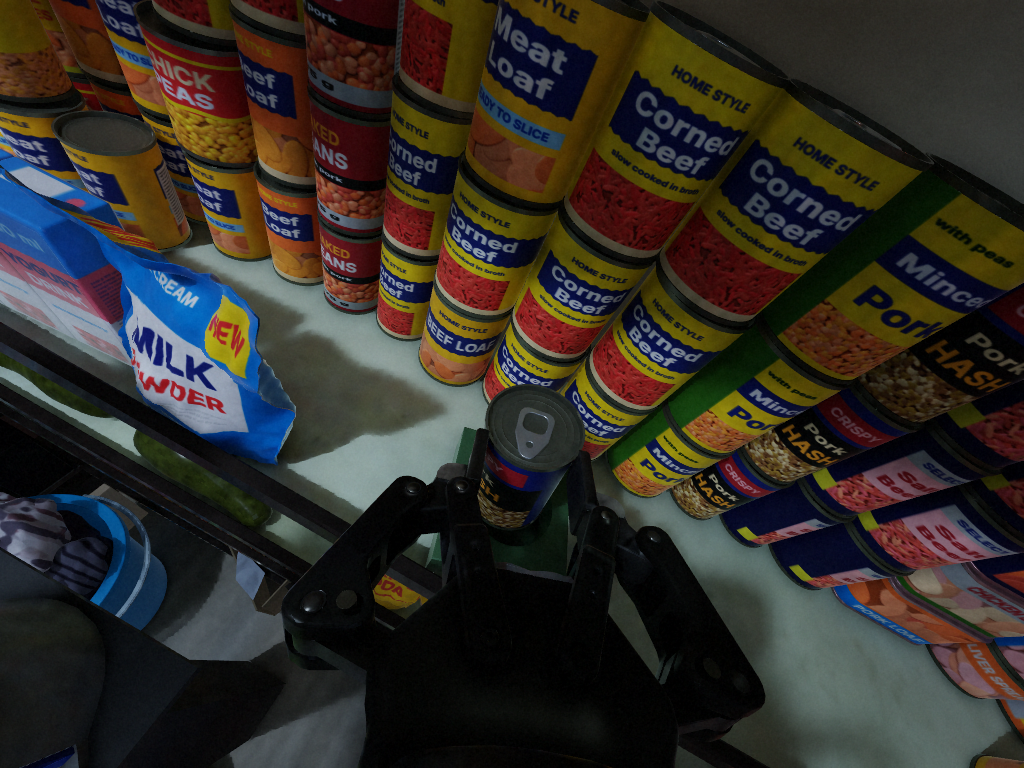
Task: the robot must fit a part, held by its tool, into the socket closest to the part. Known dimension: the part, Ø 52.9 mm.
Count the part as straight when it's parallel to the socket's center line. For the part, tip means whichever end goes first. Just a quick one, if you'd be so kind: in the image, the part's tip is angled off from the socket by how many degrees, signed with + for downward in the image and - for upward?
+4°
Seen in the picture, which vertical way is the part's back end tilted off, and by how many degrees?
Up, 4°
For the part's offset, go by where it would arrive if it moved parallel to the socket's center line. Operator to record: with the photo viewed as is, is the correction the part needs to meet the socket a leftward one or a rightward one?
Rightward
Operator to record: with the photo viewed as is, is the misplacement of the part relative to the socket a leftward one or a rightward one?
Leftward
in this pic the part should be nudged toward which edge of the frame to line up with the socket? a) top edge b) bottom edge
b
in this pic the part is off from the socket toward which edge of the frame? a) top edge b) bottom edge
a
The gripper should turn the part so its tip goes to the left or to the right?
So the tip goes to the left.
